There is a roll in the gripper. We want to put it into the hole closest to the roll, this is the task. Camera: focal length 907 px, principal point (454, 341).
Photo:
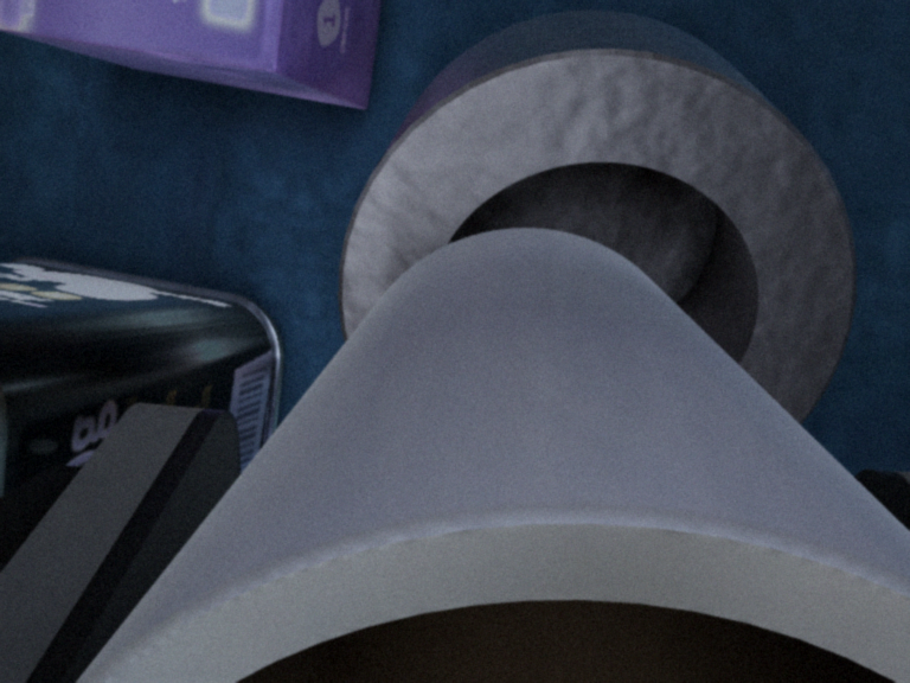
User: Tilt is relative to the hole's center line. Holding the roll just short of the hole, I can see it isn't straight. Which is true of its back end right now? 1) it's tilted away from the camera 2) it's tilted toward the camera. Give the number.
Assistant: 2
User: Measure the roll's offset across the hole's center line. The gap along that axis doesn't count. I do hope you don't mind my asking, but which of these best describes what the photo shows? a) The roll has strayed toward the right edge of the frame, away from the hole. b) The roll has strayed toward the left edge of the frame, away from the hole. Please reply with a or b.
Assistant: b
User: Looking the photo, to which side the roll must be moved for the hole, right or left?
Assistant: Right
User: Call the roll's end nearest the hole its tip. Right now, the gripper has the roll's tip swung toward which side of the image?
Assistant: Left
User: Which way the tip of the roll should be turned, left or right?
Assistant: It should be turned to the right.
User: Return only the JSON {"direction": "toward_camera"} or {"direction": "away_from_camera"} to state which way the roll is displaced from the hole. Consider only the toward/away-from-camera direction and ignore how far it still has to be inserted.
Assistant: {"direction": "away_from_camera"}
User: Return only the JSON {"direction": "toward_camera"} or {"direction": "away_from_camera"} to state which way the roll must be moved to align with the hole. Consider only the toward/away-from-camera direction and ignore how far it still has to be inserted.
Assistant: {"direction": "toward_camera"}
